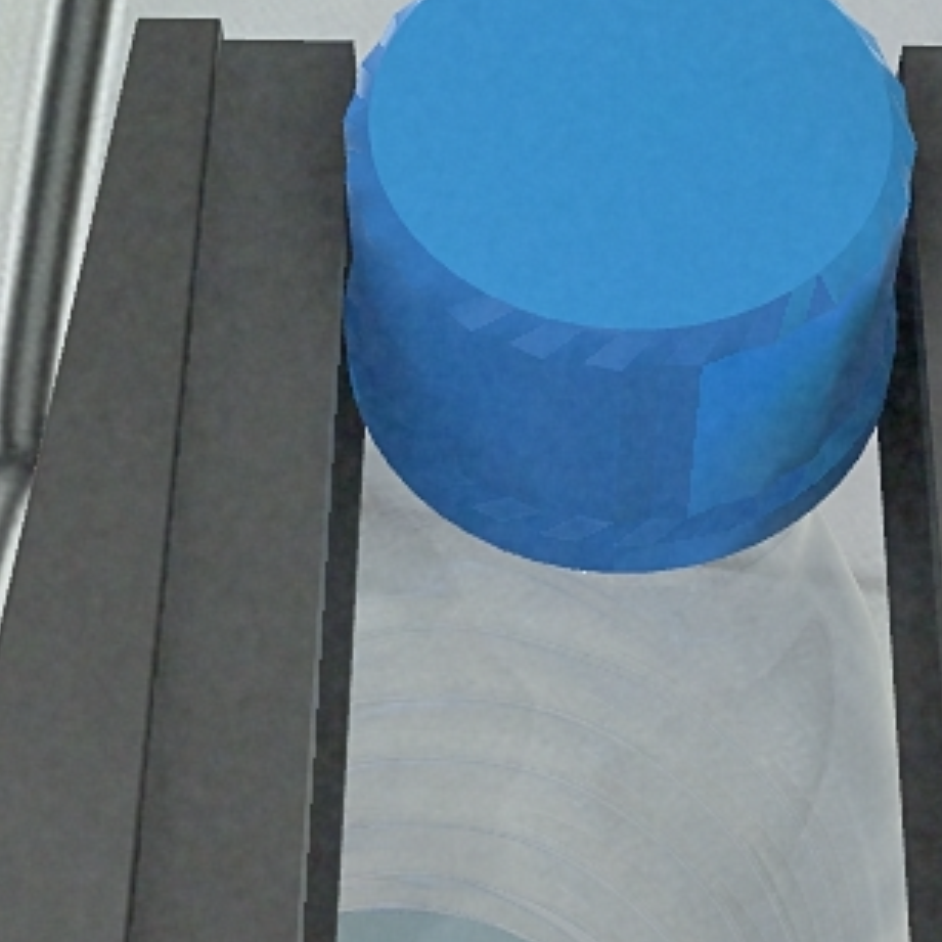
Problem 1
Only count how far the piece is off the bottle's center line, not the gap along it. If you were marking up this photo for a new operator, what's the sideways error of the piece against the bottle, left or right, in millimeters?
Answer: Left, 2.0 mm
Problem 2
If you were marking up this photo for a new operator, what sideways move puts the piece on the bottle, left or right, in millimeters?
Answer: Right, 2.0 mm
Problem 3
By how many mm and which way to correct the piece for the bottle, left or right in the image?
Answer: 2.0 mm right
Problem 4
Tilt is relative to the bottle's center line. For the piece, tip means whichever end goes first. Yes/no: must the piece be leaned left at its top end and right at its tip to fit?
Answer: no
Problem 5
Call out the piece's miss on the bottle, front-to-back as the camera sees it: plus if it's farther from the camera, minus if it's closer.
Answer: -2.0 mm
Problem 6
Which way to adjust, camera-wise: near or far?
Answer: Far.
